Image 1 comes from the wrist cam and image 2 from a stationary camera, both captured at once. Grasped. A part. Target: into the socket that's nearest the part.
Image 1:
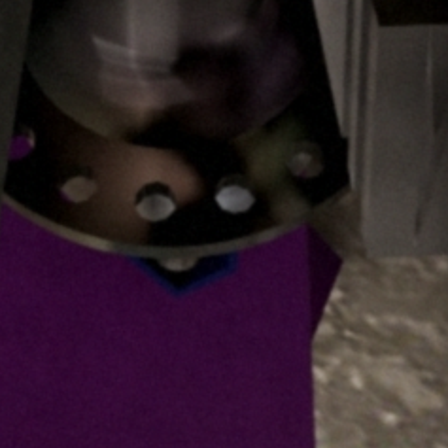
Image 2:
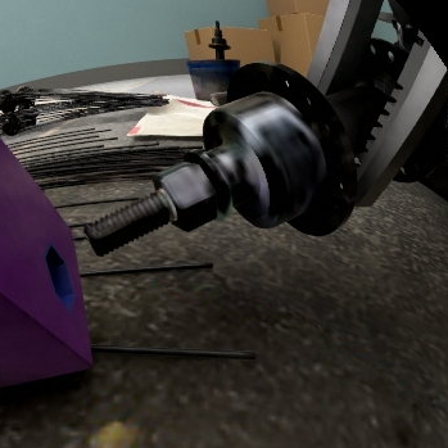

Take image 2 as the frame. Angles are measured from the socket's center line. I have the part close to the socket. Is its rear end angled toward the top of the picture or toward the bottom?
Top

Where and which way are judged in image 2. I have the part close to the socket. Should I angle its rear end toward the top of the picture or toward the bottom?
Bottom

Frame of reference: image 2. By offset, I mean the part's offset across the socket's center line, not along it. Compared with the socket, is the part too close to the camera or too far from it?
Too close

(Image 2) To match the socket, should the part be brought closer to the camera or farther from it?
Farther

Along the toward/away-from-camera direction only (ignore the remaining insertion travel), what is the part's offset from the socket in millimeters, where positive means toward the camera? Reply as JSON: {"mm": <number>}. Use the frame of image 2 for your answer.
{"mm": 1.9}

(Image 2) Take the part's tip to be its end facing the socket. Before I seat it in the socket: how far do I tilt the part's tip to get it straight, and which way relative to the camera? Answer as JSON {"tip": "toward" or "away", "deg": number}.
{"tip": "away", "deg": 13}

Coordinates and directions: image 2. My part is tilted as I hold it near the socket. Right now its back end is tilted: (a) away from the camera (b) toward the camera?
a

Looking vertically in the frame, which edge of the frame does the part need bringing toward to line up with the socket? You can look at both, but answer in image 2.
The bottom edge

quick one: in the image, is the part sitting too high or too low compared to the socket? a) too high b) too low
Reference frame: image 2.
a

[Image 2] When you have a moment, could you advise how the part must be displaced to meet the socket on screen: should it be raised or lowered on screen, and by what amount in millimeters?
Lowered, 4.9 mm
